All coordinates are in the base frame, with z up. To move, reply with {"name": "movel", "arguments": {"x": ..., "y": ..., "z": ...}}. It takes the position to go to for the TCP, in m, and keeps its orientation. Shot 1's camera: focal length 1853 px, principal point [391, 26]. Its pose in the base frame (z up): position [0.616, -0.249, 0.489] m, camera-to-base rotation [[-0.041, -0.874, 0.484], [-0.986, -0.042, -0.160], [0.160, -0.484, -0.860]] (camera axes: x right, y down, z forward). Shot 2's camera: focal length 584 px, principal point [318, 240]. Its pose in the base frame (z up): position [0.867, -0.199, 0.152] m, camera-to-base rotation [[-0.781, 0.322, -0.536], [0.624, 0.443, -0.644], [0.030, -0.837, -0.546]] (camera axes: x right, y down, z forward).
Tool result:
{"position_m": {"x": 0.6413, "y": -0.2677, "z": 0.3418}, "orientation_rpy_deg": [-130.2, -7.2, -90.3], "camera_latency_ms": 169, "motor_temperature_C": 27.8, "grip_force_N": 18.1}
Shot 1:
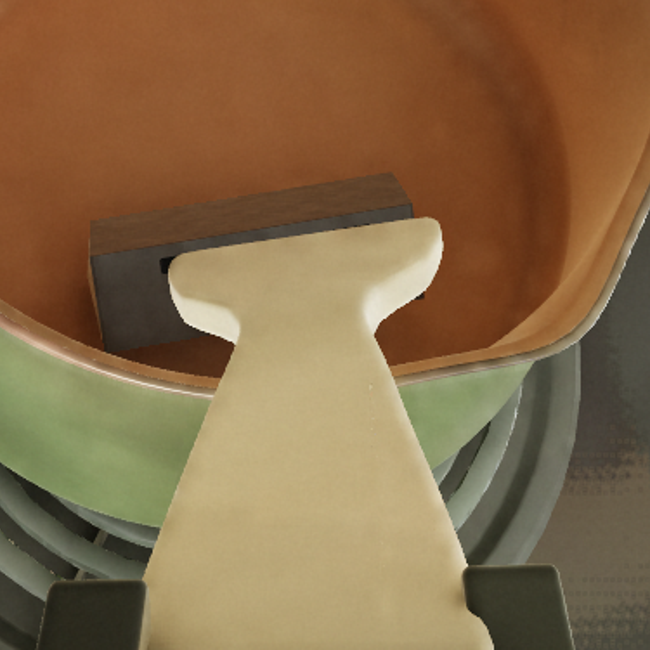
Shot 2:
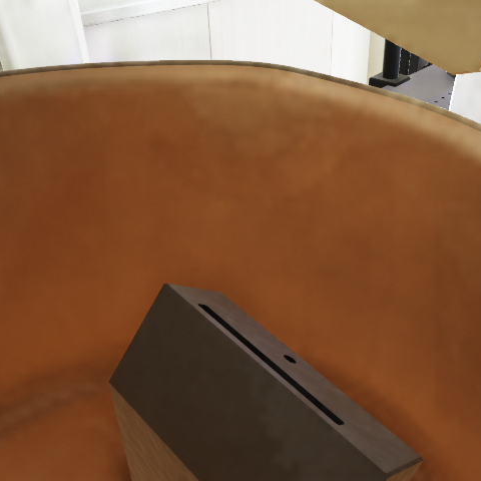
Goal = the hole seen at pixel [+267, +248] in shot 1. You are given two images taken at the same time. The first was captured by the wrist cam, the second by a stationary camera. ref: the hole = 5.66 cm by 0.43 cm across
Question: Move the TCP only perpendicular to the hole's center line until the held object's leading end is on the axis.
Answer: {"name": "movel", "arguments": {"x": 0.6204, "y": -0.2679, "z": 0.3254}}

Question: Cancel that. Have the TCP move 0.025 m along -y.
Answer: {"name": "movel", "arguments": {"x": 0.6413, "y": -0.2927, "z": 0.3418}}

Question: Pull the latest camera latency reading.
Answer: 169 ms
